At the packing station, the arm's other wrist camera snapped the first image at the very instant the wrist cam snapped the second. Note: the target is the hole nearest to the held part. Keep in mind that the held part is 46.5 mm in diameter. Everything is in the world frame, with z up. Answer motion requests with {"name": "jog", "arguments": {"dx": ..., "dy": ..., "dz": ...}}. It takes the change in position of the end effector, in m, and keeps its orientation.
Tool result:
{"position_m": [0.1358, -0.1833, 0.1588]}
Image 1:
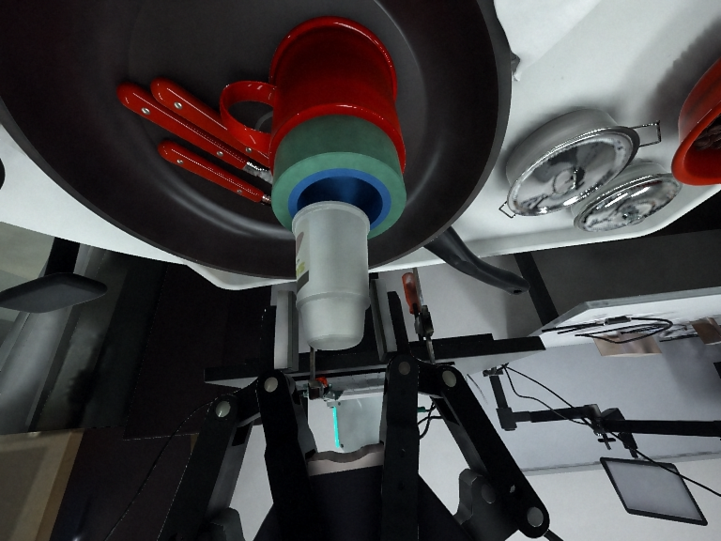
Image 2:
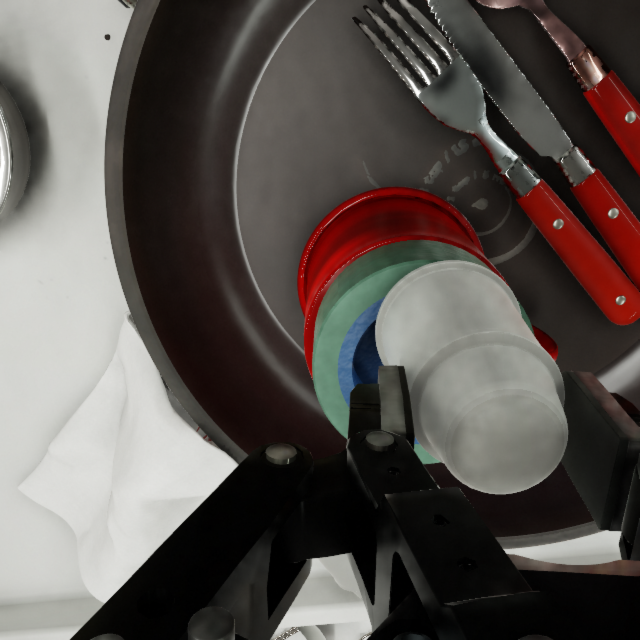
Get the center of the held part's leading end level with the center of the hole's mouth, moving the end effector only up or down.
{"name": "jog", "arguments": {"dx": 0.0000, "dy": 0.0000, "dz": -0.0011}}
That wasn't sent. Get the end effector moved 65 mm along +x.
{"name": "jog", "arguments": {"dx": 0.0650, "dy": 0.0000, "dz": 0.0000}}
